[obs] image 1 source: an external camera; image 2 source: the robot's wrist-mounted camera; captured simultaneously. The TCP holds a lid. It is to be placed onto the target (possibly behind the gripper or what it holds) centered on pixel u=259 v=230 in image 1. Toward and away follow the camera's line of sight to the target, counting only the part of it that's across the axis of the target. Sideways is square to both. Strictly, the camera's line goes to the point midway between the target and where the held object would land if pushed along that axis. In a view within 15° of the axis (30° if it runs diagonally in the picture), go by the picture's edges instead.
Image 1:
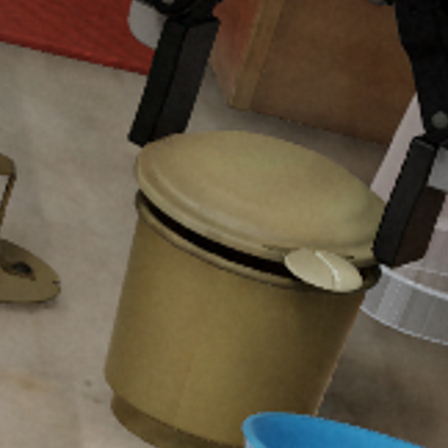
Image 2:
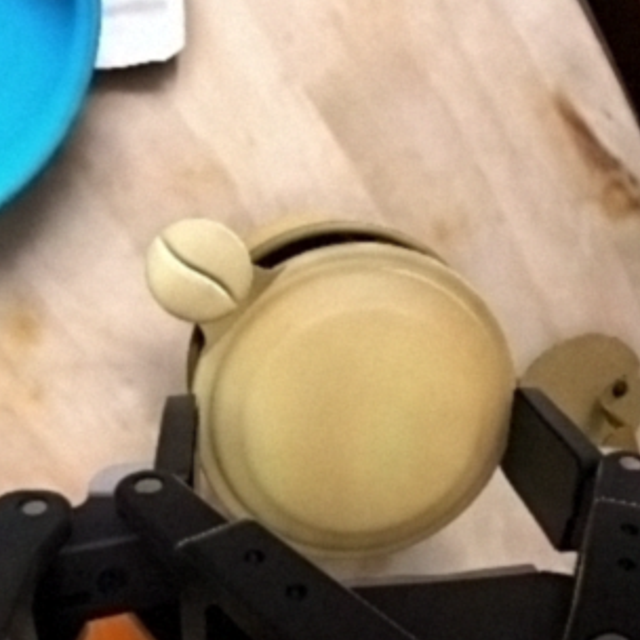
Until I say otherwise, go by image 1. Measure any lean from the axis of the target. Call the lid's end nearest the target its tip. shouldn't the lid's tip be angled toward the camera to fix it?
yes
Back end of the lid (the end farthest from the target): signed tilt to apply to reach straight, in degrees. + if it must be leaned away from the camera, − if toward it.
5°
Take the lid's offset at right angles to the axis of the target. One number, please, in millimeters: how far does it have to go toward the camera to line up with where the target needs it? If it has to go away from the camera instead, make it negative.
+6.5 mm
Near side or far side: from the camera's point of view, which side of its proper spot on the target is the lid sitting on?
Far side
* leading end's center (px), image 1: [266, 204]
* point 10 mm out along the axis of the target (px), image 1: [270, 196]
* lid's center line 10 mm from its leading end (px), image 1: [276, 171]
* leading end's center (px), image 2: [358, 410]
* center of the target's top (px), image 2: [342, 376]
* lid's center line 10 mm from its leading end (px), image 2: [366, 426]
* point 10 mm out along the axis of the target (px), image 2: [351, 394]
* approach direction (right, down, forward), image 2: [-0.01, -0.39, 0.92]
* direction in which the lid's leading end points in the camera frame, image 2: [0.01, -0.31, 0.95]
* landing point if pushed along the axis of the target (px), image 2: [353, 400]
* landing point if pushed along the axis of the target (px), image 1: [260, 223]
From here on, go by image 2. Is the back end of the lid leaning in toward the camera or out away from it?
toward
